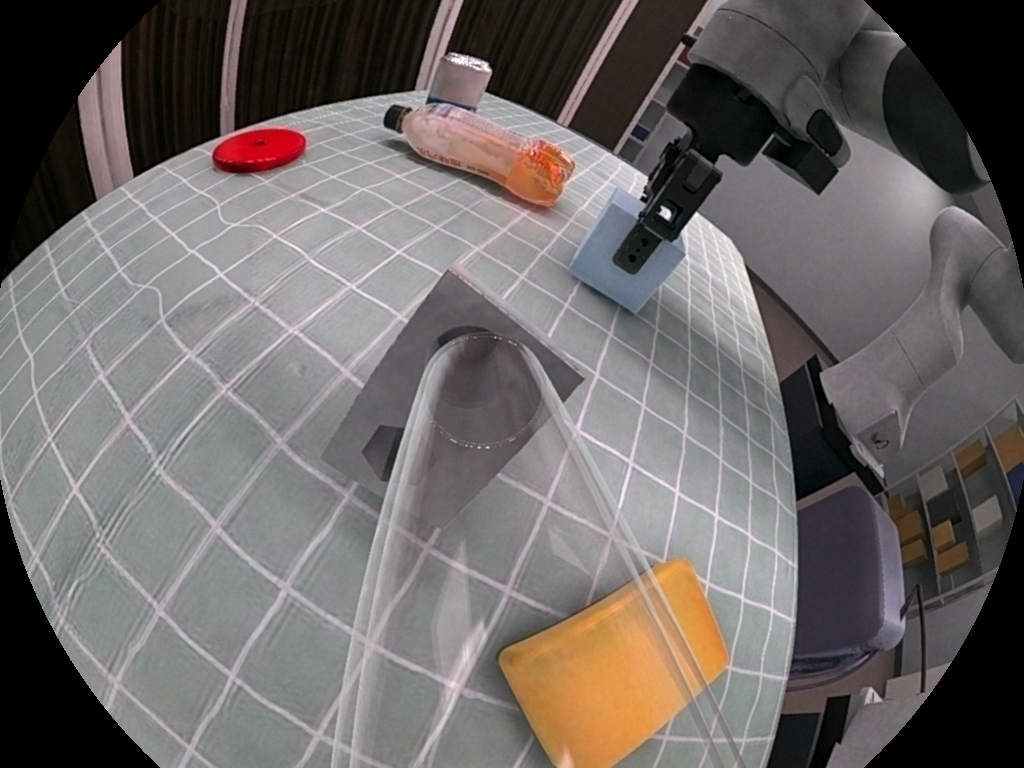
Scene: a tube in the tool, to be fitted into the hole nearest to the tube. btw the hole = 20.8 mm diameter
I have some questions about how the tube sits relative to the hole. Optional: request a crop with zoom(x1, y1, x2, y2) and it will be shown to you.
zoom(320, 250, 790, 720)
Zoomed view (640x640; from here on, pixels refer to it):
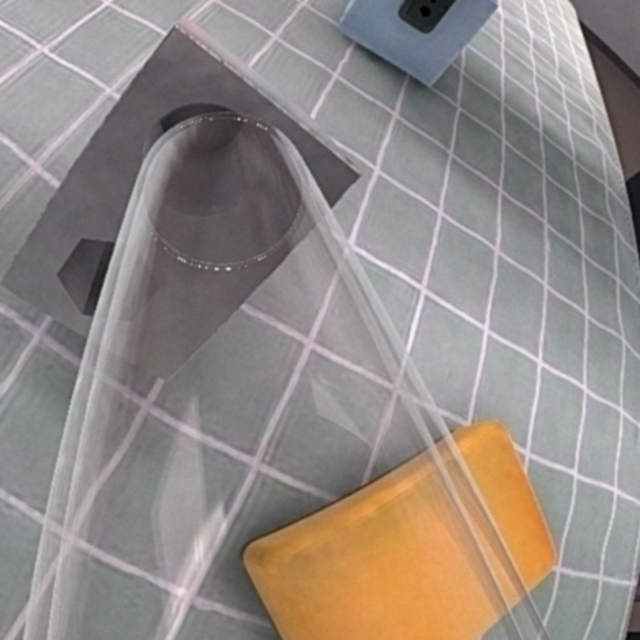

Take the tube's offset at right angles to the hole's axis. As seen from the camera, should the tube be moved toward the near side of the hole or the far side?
far

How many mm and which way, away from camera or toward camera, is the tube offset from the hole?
5.5 mm toward the camera.

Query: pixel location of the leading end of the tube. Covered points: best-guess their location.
(223,195)

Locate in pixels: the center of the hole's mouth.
(201,161)

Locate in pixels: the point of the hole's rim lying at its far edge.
(205,216)

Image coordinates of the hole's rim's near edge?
(198,102)

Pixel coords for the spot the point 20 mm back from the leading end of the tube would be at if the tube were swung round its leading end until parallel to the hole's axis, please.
(235,294)

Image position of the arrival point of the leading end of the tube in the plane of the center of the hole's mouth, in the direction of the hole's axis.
(215,130)
